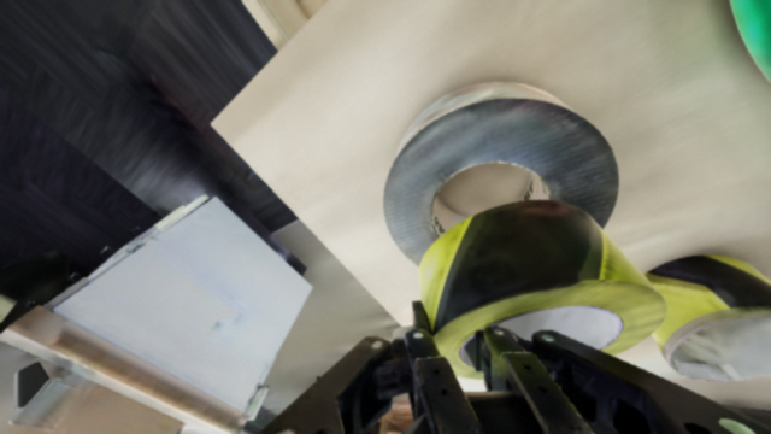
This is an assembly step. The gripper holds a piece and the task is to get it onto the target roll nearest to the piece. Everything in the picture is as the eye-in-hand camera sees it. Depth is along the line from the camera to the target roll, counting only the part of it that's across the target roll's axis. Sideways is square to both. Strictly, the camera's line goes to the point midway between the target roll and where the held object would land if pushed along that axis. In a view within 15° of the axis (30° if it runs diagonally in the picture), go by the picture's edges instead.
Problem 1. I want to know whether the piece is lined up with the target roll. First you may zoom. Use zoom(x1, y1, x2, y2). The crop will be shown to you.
zoom(330, 0, 760, 430)
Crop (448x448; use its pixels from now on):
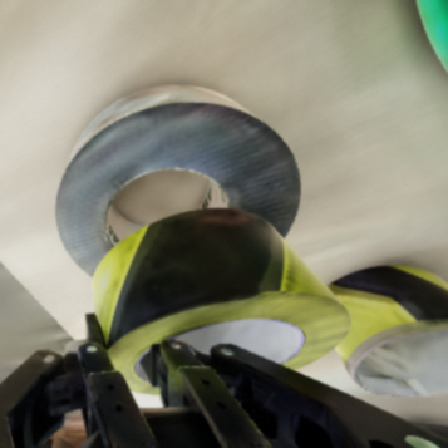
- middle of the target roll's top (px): (162, 223)
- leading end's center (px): (181, 276)
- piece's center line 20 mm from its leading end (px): (193, 305)
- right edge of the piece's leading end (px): (282, 252)
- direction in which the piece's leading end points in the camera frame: [-0.02, -0.68, 0.74]
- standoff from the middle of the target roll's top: 15.2 mm
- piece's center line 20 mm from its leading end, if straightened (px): (187, 302)
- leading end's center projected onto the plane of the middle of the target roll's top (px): (177, 260)

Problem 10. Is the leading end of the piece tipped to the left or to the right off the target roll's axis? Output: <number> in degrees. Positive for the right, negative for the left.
-9

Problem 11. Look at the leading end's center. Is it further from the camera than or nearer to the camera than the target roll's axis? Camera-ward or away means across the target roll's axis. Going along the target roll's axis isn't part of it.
further

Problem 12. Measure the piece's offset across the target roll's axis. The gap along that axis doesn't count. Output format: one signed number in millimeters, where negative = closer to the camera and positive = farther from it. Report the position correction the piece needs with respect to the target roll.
-32.5

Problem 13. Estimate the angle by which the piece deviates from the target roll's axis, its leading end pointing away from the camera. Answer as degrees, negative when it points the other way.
-10

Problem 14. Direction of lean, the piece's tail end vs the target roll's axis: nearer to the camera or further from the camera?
further
